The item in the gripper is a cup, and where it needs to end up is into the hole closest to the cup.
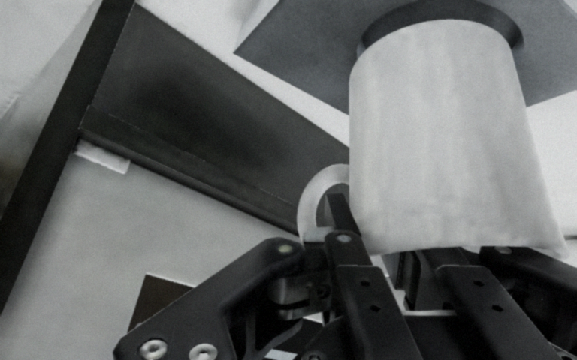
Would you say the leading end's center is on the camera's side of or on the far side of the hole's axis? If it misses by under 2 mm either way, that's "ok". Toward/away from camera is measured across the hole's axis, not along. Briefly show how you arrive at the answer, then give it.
Leading end at x=424, y=67, hole at x=434, y=58
Gap along the axis ≈ 8.2 mm
Pushed straight in, it lands at x=426, y=51
Its miss has a component of 7.2 px towards the camera
Scale that way ≈ 1.54 px/mm
Offset = 7.2 / 1.54 = 4.7 mm
Answer: Camera's side
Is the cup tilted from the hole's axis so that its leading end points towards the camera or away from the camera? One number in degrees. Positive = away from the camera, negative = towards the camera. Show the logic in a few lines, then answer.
If it were straight, the cup would be seen about 52° from end-on
It's seen about 56° from end-on
Its rear end leans 56 - 52 = 4° away from the camera, so its leading end points towards the camera
Answer: -4
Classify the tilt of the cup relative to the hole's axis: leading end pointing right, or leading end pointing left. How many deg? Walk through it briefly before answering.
Leading end at x=424, y=67
50 mm back along its center line: x=438, y=178
If it were straight, that would be at x=413, y=175
The difference has a component of 25.3 px right
At about 2.8 px/mm, that's 25.3 / 2.8 = 9.0 mm
Its rear end leans asin(9.0 / 50) = 10° that way, so its leading end points left
Answer: 10° left
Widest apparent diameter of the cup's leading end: 154 px
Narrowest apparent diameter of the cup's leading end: 83 px
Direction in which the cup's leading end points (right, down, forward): [0.01, -0.94, 0.35]
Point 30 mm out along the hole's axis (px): x=429, y=118
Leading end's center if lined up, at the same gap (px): x=433, y=74
